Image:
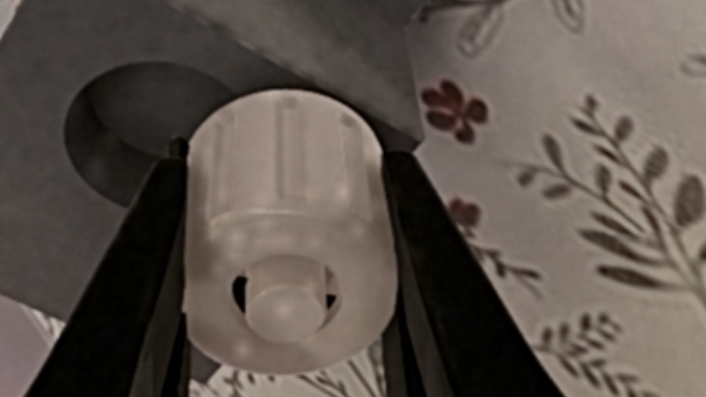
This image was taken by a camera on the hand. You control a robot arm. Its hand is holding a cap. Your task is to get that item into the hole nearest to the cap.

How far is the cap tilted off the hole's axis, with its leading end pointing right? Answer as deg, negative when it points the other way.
-3
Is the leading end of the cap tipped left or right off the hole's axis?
left
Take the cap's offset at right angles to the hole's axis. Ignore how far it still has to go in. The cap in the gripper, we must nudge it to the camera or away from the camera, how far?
Away from the camera, 3.4 mm.
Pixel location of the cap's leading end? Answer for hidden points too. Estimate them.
[283, 173]
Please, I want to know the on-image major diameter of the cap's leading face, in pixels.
201
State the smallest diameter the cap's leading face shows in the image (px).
159
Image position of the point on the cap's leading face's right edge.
[381, 182]
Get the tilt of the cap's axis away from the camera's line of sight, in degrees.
44
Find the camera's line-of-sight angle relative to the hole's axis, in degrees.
44
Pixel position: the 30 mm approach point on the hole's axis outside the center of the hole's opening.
[107, 345]
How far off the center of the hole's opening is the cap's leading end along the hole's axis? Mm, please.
6.1 mm
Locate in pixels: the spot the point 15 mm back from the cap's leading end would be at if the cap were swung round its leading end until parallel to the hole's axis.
[278, 270]
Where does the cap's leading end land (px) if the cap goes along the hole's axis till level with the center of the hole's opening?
[284, 141]
